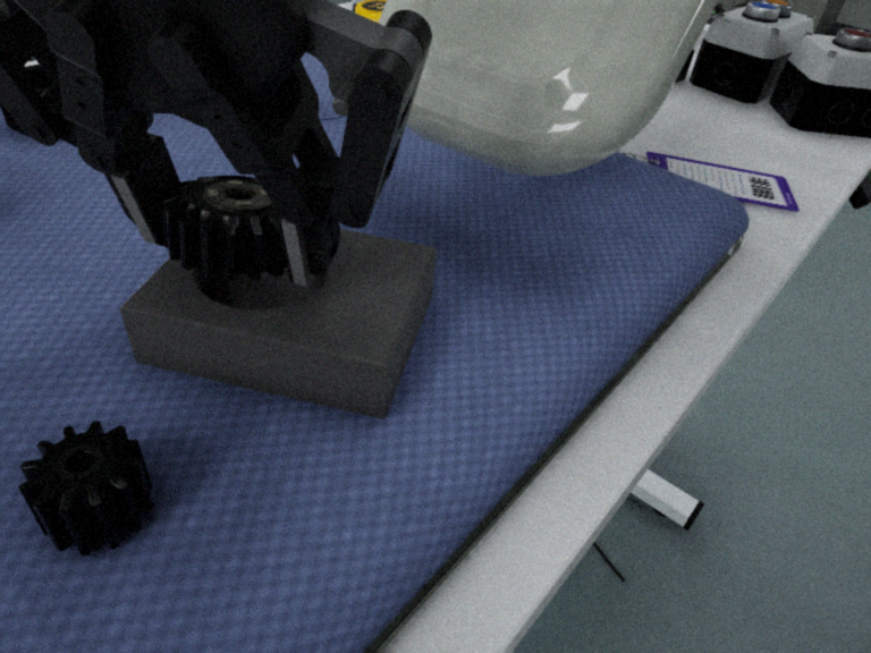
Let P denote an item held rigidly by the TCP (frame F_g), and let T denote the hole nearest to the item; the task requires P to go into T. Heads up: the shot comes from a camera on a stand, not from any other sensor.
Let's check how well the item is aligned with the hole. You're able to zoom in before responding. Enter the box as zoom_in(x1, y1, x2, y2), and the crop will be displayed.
zoom_in(80, 100, 410, 430)
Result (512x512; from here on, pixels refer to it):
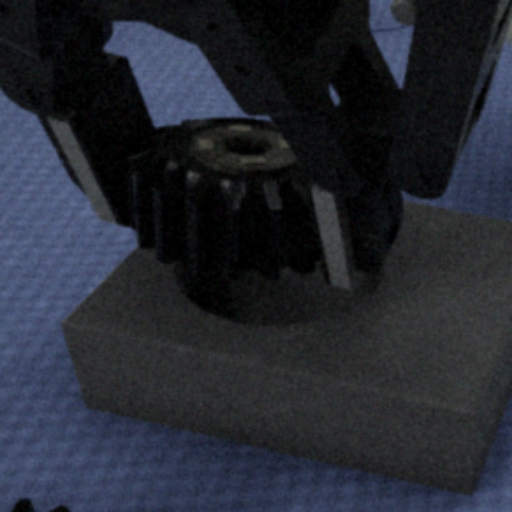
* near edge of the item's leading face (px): (252, 284)
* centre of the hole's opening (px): (283, 260)
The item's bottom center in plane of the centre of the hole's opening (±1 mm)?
no
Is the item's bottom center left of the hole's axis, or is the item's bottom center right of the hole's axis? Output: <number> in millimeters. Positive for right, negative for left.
-8.3
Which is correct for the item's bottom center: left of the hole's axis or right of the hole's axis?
left
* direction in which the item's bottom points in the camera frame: [-0.18, 0.83, 0.54]
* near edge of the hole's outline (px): (293, 324)
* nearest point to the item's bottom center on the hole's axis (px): (280, 226)
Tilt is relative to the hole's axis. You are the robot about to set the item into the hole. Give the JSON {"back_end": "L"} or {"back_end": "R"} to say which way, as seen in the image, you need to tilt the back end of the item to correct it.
{"back_end": "L"}
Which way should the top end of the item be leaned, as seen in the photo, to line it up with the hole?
Left
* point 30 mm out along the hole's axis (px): (272, 156)
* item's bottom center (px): (245, 230)
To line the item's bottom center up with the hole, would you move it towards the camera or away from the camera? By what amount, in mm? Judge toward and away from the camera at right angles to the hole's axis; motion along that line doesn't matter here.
away, 0.8 mm
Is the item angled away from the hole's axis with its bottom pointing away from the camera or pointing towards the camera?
towards
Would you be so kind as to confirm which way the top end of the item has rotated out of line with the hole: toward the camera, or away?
Away
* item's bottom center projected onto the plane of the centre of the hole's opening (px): (250, 265)
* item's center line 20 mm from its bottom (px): (246, 155)
